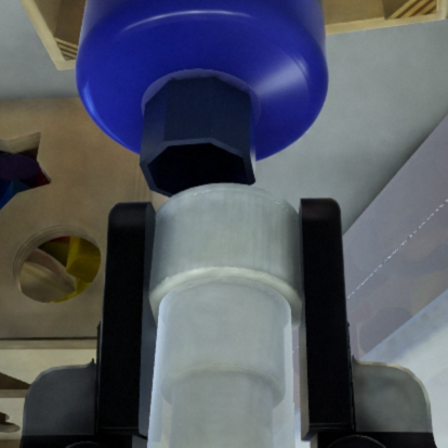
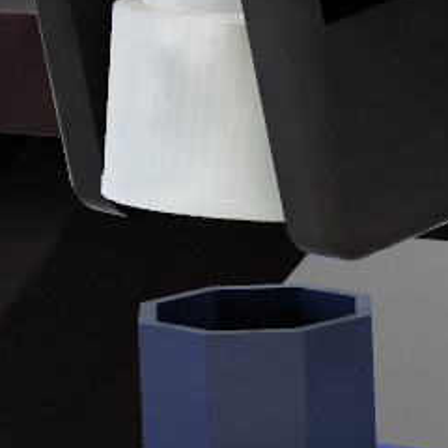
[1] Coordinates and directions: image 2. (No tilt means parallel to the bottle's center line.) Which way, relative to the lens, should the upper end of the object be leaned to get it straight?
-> Toward the lens

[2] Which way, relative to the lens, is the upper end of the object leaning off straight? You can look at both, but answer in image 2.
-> Away from the lens

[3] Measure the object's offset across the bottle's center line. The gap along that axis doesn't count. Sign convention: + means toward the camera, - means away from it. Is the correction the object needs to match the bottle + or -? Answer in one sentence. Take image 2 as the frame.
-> The correction is -.

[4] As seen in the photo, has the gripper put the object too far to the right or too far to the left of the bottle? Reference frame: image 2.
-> It has put it too far to the right.

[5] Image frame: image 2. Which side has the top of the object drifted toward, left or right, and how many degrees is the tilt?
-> Right, 5°

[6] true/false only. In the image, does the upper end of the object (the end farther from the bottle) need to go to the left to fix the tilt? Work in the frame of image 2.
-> true
